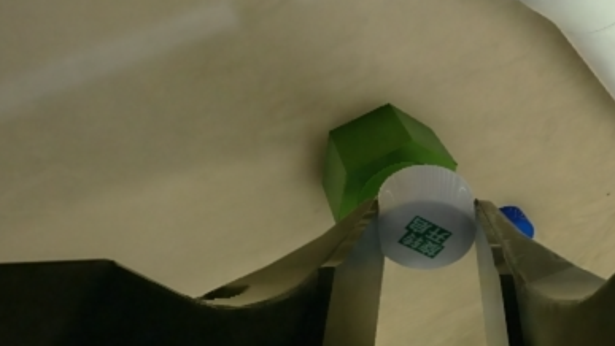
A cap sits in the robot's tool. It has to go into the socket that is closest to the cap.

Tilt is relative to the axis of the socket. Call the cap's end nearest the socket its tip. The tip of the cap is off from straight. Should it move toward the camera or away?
toward
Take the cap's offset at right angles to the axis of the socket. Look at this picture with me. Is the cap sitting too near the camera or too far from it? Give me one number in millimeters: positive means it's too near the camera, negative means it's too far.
+14.3 mm
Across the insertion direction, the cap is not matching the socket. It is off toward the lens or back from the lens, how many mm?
Toward the lens, 14.3 mm.
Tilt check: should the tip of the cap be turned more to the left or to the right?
left
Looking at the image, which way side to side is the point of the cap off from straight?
Right
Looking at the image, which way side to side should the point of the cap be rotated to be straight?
Left
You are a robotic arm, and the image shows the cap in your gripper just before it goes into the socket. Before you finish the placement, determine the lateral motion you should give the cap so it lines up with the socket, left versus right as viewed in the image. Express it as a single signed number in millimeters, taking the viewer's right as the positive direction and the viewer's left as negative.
-6.9 mm
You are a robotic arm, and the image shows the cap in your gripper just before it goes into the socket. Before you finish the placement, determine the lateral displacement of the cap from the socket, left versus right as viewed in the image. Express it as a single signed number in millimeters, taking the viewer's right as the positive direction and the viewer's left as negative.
+6.9 mm
